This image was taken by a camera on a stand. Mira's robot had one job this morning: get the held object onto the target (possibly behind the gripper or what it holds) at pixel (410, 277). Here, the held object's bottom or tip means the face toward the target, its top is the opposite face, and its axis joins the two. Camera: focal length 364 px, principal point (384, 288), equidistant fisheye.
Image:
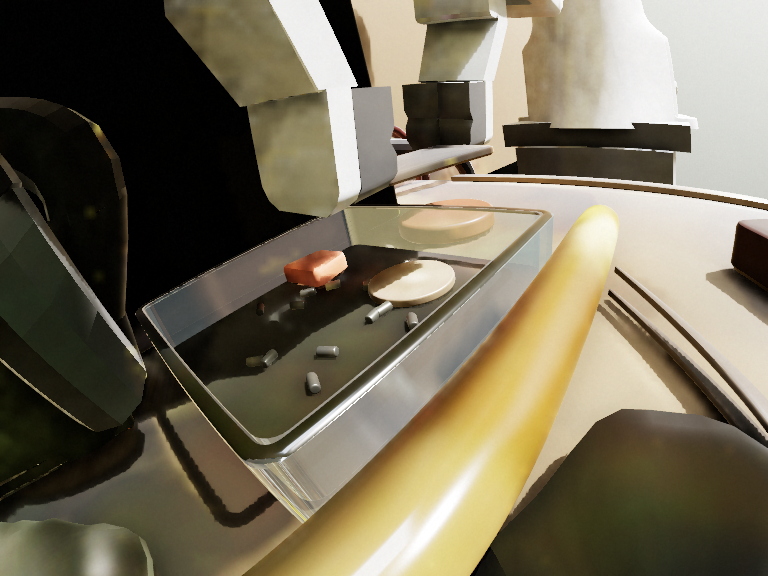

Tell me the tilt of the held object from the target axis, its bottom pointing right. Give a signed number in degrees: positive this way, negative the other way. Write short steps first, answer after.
Bottom at (421, 166)
10 mm back along its center line: (413, 118)
If it were straight, that would be at (411, 118)
The difference has a component of 2.1 px right
At about 5.06 px/mm, that's 2.1 / 5.06 = 0.4 mm
Its top leans asin(0.4 / 10) = 2° that way, so its bottom points left
=> -2

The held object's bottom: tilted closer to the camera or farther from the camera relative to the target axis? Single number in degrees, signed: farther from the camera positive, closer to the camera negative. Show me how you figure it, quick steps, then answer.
If it were straight, the held object would be seen about 82° from end-on
It's seen about 80° from end-on
Its top leans 82 - 80 = 2° closer to the camera, so its bottom points farther from the camera
=> 2
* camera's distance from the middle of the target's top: 8.2 cm
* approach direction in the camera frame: [0.21, 0.88, 0.43]
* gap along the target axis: 24.1 mm
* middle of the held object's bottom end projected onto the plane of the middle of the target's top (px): (440, 272)
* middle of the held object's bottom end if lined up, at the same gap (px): (388, 172)
